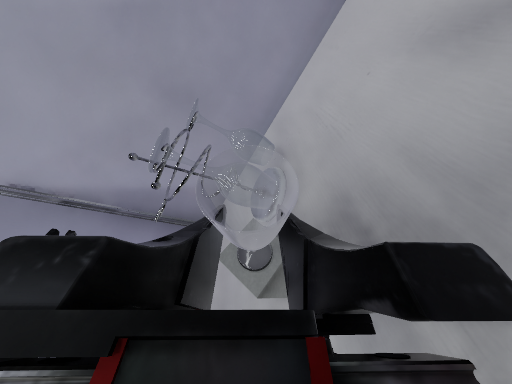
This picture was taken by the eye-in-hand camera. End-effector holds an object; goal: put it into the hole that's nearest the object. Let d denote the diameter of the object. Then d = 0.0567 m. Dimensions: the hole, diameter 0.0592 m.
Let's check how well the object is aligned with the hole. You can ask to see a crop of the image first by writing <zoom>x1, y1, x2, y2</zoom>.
<zoom>220, 180, 340, 300</zoom>
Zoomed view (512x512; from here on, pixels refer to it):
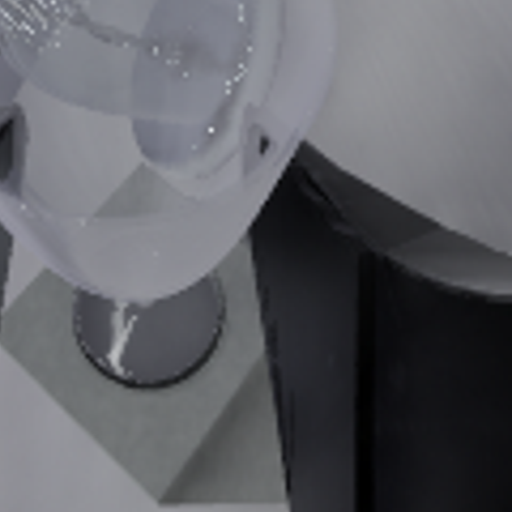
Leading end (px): x=146, y=300
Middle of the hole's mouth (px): x=148, y=305
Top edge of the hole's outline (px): x=148, y=231
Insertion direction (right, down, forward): [0.00, 0.55, 0.83]
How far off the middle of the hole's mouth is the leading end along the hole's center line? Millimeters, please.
Unclear from nearly end-on: roughly 0 to 15 mm. A look from the side would help.
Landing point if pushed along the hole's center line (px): x=146, y=303
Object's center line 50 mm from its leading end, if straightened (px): x=145, y=262
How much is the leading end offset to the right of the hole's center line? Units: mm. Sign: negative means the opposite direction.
-1
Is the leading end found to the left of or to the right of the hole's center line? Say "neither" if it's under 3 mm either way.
neither
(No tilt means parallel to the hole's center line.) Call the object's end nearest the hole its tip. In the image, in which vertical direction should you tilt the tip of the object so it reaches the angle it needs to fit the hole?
Down
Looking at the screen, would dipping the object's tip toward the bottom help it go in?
Yes
